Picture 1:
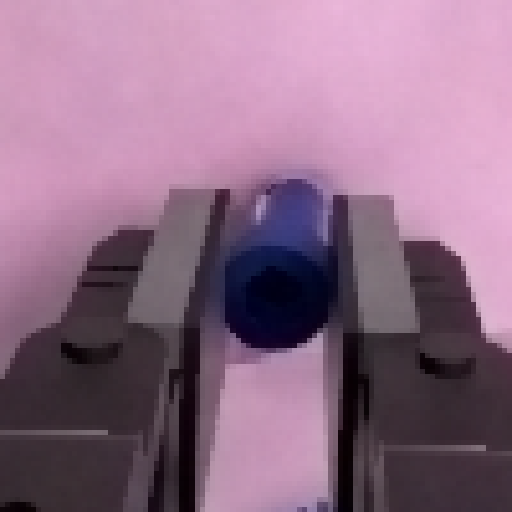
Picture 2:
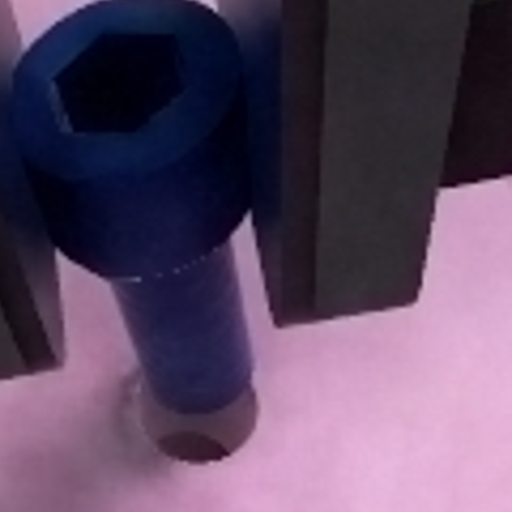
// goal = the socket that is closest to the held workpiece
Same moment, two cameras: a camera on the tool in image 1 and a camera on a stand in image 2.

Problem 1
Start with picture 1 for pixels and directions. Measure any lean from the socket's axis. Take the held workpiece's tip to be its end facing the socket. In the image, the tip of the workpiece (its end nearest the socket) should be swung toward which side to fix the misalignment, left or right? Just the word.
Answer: left
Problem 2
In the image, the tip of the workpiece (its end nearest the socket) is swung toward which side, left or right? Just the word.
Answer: right
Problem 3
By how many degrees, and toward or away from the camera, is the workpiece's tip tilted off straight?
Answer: 8.2 degrees, away from the camera.
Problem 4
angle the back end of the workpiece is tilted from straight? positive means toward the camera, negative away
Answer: +8.2°
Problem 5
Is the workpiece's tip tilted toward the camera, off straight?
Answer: No.
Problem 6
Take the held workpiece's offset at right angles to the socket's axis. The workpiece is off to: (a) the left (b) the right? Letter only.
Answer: b
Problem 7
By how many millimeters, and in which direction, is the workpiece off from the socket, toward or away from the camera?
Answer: 1.6 mm toward the camera
